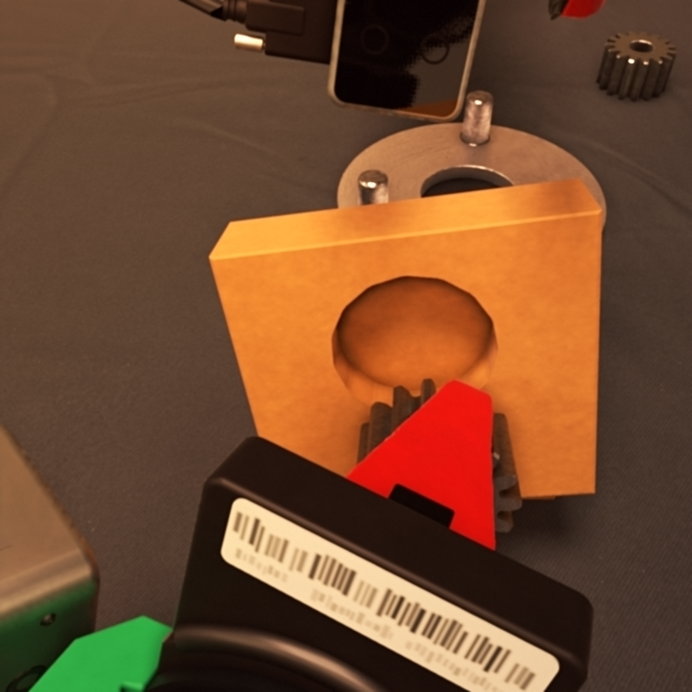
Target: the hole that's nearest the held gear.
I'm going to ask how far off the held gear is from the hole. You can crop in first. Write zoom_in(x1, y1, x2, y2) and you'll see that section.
zoom_in(280, 190, 690, 600)
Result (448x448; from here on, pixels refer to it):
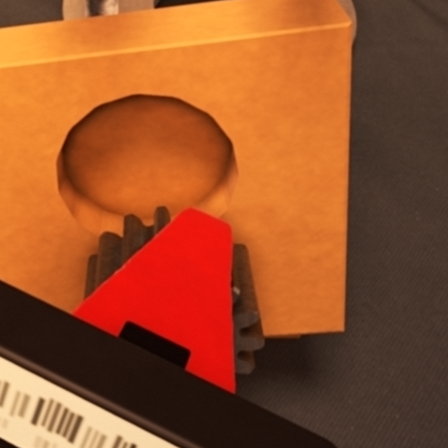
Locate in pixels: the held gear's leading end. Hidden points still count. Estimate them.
(168, 272)
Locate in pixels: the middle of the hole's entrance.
(146, 176)
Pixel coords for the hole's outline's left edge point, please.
(56, 178)
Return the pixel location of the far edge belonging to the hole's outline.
(148, 249)
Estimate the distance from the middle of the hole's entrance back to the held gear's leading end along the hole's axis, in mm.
2.1
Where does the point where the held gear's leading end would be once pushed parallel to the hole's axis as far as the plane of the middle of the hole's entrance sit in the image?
(168, 267)
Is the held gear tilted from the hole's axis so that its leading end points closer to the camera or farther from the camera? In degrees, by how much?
0°
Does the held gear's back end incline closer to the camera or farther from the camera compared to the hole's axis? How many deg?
0°
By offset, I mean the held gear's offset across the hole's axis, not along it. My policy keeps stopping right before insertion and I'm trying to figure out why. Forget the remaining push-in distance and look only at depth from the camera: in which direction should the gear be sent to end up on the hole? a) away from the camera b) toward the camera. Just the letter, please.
b
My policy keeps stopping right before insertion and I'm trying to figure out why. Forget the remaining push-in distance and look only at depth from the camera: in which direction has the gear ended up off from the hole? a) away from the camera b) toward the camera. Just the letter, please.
a
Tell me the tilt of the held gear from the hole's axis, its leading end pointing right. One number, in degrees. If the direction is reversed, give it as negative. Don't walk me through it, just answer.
+1
